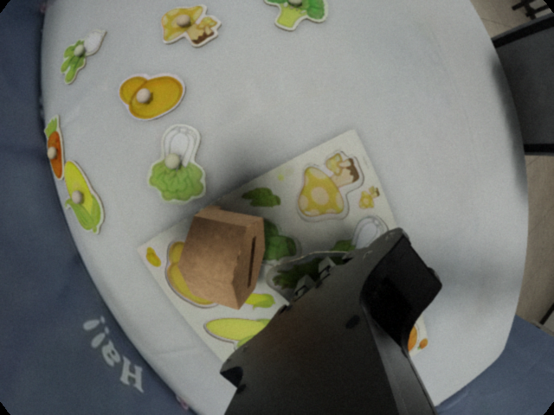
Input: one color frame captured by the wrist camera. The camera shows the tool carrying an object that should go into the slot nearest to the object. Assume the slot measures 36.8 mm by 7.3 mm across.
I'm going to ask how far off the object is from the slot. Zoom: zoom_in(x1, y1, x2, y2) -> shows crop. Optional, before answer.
zoom_in(220, 190, 340, 310)
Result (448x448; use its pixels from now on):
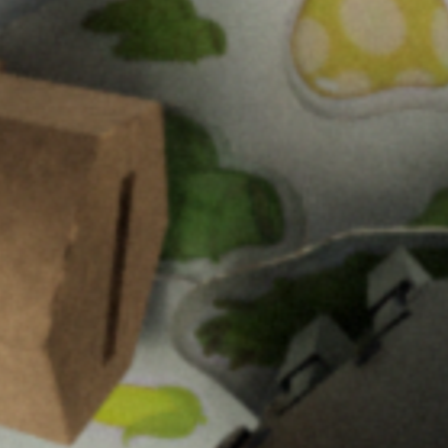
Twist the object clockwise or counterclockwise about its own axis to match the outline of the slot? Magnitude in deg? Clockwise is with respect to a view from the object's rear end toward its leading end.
7° counterclockwise
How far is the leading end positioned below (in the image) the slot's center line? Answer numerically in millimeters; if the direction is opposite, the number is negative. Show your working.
Leading end at (171, 321), slot at (118, 271)
Gap along the axis ≈ 11.7 mm
Pushed straight in, it lands at (108, 306)
Its miss has a component of 35.7 px toward the bottom of the picture
Scale that way ≈ 5.57 px/mm
Offset = 35.7 / 5.57 = 6.4 mm
Answer: 6.4
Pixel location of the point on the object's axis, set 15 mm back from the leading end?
(255, 338)
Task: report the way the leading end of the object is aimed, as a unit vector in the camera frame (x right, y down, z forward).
[-0.97, -0.14, 0.21]
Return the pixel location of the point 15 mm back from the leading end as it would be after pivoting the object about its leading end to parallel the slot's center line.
(255, 340)
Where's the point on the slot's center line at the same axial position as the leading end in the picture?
(180, 286)
